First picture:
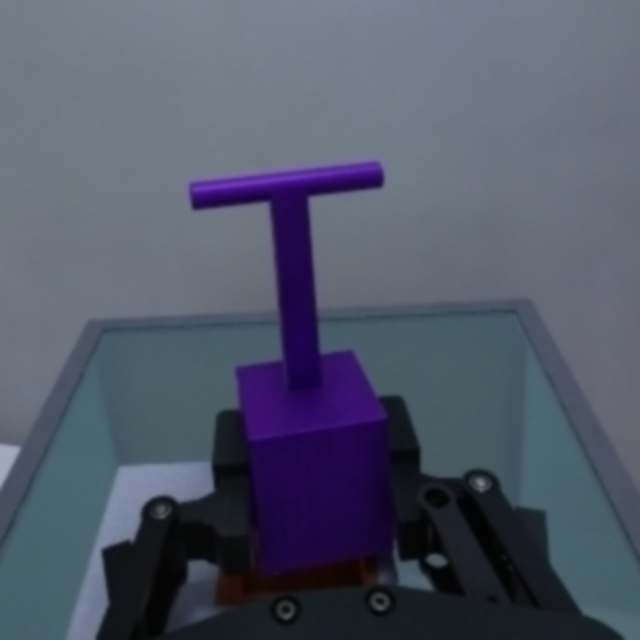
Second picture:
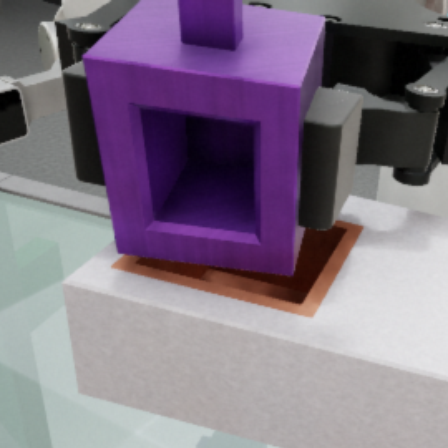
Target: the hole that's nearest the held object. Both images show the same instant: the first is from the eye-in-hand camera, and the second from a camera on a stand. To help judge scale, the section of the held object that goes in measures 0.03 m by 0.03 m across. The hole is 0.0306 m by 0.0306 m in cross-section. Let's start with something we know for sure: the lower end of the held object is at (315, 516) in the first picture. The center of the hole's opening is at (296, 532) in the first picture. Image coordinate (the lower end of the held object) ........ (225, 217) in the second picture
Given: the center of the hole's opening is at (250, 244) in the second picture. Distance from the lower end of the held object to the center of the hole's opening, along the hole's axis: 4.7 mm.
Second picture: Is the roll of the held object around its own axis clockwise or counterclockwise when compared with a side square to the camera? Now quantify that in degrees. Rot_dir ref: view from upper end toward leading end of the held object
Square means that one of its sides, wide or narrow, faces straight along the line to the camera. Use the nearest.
clockwise, 14°
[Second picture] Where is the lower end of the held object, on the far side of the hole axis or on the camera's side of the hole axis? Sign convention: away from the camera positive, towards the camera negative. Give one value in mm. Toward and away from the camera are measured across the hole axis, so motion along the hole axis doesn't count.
+1
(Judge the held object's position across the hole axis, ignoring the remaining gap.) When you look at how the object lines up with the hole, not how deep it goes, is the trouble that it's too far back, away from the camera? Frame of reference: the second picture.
Yes
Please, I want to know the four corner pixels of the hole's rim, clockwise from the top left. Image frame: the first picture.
(238, 485), (354, 480), (365, 588), (228, 593)
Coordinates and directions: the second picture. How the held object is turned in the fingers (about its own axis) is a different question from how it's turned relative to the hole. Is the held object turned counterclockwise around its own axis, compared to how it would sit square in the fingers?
yes
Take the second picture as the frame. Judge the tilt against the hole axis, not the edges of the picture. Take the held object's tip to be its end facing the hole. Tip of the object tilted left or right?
Right
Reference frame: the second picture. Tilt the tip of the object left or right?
Left
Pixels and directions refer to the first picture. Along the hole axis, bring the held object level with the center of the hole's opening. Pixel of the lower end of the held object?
(316, 530)
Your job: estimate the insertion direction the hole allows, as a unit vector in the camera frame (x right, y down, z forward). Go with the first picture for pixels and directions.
[0.08, 0.93, 0.35]
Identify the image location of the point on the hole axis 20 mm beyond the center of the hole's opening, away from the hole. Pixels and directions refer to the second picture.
(253, 144)
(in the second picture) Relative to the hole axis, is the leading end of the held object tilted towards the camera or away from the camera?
away
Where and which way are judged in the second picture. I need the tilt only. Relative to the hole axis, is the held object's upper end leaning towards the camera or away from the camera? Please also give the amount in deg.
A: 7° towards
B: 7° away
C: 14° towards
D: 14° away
A
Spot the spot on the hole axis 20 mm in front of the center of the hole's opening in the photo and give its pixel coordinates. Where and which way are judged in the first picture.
(290, 468)
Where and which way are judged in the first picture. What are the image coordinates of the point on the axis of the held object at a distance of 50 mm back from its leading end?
(300, 325)
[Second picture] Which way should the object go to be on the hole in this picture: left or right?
right
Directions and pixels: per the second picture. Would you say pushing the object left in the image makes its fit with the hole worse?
Yes
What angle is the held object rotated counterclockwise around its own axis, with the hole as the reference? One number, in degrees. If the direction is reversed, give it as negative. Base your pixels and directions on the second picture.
+10
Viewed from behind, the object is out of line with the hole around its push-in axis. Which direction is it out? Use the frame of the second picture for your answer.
Counterclockwise
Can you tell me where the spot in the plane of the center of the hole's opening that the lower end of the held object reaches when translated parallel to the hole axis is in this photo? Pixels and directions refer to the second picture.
(225, 239)
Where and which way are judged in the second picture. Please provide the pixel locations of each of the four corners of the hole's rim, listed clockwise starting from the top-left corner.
(134, 263), (209, 196), (347, 229), (301, 305)
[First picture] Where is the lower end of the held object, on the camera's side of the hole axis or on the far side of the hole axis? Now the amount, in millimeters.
0 mm
